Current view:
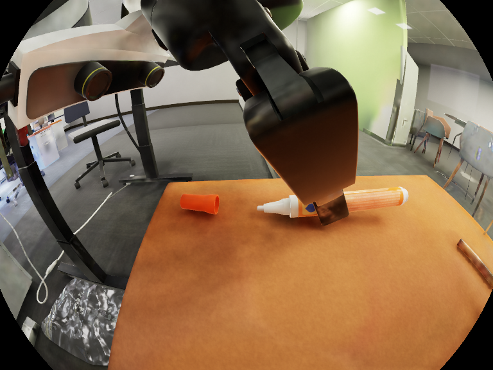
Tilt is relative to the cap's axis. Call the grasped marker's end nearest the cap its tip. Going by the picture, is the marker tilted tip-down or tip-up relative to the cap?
tip-down

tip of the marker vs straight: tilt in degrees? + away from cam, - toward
+4°

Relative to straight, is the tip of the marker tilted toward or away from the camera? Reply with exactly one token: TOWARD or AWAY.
AWAY
